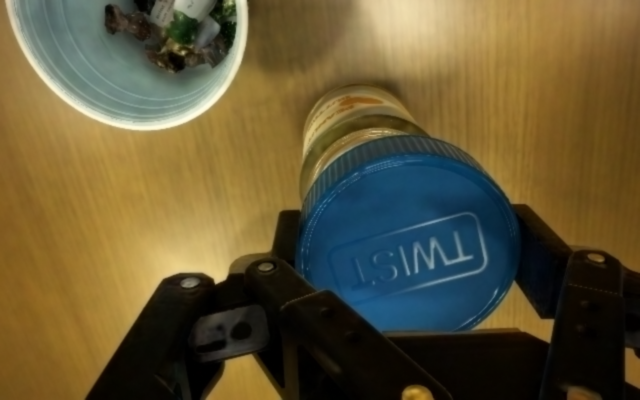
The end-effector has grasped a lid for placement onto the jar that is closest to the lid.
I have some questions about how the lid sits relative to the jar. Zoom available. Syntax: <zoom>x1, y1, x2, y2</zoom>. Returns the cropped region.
<zoom>230, 0, 620, 390</zoom>
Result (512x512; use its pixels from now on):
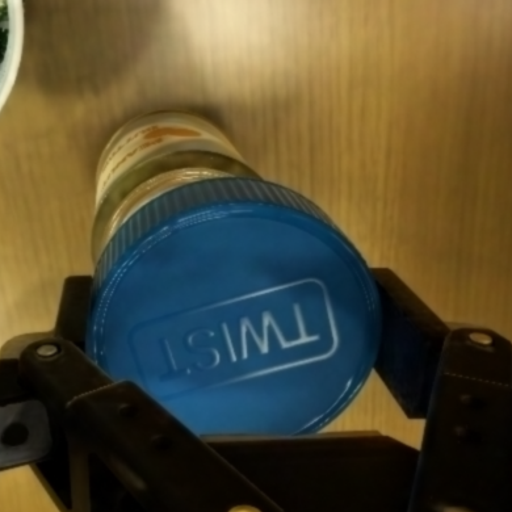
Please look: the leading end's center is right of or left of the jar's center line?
Right
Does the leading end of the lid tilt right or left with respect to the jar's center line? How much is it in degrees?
1° right
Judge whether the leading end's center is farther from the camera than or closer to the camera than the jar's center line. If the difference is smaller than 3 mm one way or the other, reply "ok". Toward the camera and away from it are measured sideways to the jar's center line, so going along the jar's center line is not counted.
Closer
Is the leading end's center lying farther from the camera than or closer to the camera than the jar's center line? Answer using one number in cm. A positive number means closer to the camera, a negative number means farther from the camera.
0.99
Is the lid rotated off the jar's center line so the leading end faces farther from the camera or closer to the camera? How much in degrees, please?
0°
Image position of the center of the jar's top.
(195, 271)
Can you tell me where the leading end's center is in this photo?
(222, 306)
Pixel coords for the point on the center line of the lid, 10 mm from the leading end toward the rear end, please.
(228, 324)
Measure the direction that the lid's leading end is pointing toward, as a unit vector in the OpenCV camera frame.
[0.01, -0.38, 0.92]
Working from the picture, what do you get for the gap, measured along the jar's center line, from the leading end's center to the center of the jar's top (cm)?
4.89
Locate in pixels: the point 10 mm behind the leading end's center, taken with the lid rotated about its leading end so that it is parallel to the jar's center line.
(229, 324)
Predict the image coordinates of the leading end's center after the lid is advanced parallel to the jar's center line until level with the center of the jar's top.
(199, 242)
